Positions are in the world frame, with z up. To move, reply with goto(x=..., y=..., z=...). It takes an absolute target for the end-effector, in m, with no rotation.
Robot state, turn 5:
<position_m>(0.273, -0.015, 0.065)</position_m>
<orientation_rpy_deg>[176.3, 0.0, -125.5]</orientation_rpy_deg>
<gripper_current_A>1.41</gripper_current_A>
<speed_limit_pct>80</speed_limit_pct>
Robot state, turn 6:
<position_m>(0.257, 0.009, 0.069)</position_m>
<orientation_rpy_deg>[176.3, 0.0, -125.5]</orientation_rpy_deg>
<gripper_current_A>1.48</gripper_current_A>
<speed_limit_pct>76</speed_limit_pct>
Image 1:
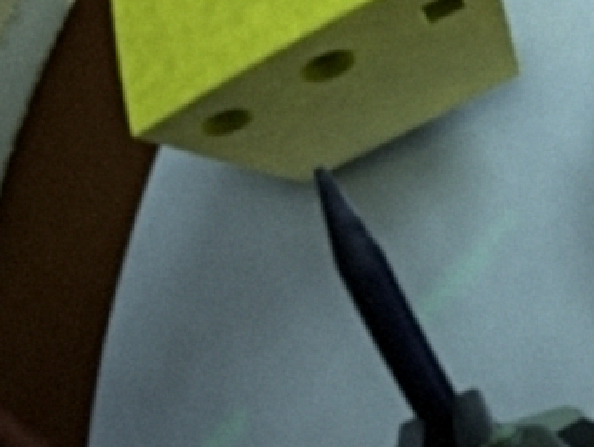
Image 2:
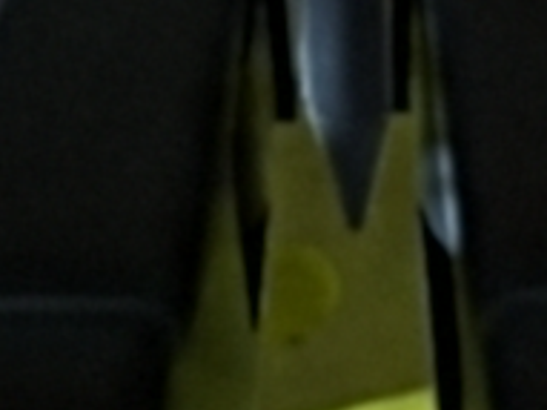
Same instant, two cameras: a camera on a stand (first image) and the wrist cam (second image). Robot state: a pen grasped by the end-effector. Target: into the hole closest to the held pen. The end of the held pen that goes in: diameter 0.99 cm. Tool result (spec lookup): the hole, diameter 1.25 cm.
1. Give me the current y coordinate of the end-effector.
0.009 m

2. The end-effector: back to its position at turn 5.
goto(x=0.273, y=-0.015, z=0.065)
